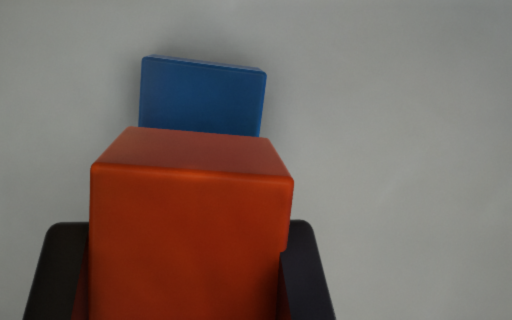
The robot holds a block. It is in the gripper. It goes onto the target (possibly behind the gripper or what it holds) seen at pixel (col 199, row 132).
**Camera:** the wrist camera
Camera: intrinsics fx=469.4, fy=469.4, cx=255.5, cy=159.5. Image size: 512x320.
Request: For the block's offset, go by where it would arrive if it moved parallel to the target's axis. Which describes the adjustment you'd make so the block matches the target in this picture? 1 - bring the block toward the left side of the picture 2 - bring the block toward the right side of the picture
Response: 2
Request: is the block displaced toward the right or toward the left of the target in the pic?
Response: toward the left
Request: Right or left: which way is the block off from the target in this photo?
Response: It's off to the left.
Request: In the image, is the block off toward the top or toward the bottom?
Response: Bottom
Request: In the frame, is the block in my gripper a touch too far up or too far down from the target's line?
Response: down
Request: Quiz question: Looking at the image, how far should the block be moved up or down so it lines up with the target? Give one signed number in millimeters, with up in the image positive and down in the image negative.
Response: +10 mm
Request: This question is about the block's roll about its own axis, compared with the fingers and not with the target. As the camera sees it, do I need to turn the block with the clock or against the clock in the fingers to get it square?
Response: against
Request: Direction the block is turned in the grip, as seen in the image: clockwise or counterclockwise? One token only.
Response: clockwise
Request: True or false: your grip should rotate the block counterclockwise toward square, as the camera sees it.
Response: True
